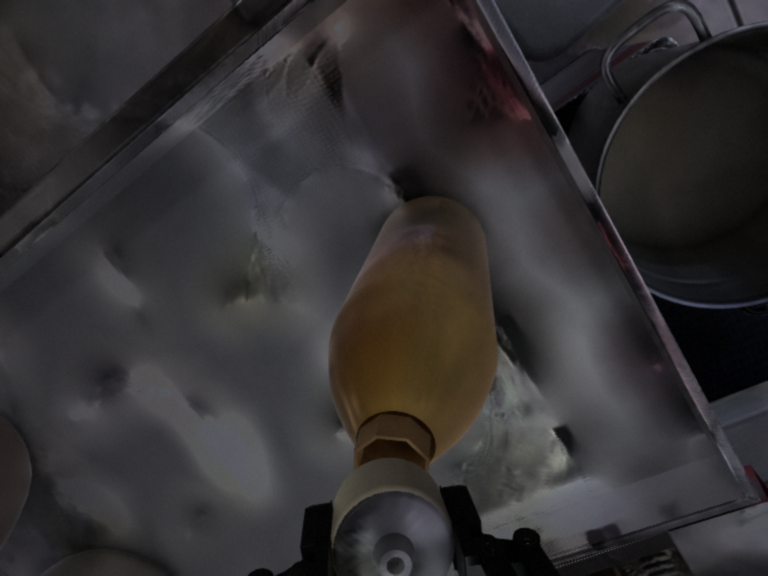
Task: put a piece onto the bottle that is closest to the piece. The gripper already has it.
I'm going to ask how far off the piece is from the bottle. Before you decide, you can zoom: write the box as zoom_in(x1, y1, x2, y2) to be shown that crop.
zoom_in(240, 306, 510, 576)
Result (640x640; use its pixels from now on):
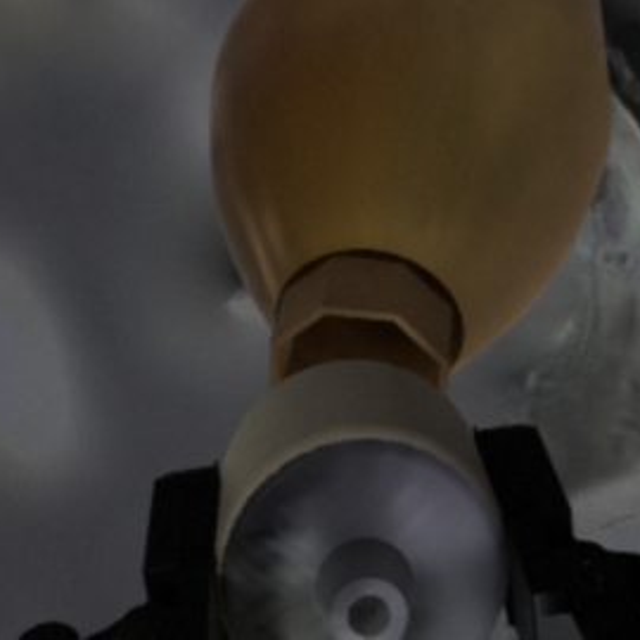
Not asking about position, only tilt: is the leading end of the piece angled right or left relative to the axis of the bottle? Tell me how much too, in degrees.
left, 7 degrees
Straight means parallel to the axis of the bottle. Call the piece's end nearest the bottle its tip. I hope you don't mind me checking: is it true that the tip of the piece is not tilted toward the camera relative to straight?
Yes
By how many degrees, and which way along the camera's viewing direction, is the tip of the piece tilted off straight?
23° away from the camera
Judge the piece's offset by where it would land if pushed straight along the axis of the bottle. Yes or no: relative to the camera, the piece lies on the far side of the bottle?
No
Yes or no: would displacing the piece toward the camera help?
No
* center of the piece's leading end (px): [352, 484]
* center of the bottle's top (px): [357, 382]
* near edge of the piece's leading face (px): [366, 356]
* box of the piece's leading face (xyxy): [221, 356, 480, 611]
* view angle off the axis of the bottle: 43 degrees
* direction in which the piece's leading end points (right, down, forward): [-0.05, -0.03, 1.00]
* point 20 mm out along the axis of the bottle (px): [341, 478]
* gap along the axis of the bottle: 26 mm
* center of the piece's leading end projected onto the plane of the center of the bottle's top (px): [372, 353]
